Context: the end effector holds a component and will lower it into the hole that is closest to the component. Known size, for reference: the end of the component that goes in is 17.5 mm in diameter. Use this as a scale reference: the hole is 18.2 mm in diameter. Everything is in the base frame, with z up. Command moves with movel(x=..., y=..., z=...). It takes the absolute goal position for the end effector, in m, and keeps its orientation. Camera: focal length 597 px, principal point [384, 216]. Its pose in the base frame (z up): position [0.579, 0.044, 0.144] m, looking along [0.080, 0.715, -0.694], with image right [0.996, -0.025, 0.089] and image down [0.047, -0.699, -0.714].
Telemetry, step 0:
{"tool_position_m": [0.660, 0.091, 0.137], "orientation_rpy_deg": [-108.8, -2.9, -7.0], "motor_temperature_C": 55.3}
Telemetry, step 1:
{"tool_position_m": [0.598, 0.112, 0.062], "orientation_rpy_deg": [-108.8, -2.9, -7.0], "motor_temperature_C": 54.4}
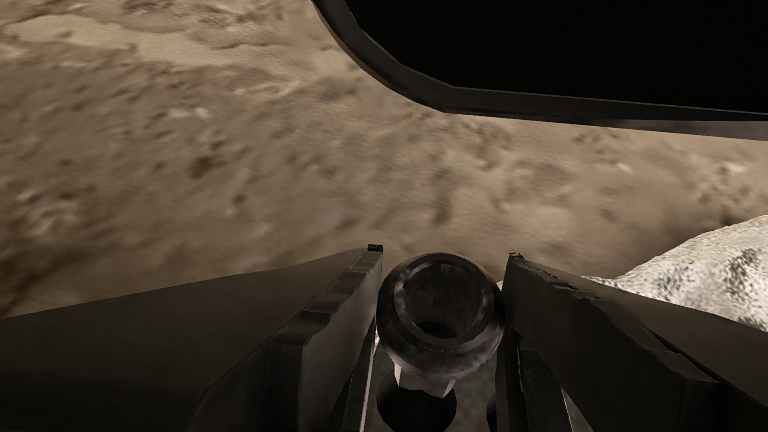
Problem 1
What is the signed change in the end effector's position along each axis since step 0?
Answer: [-0.062, 0.021, -0.075]

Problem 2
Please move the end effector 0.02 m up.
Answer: movel(x=0.598, y=0.112, z=0.082)
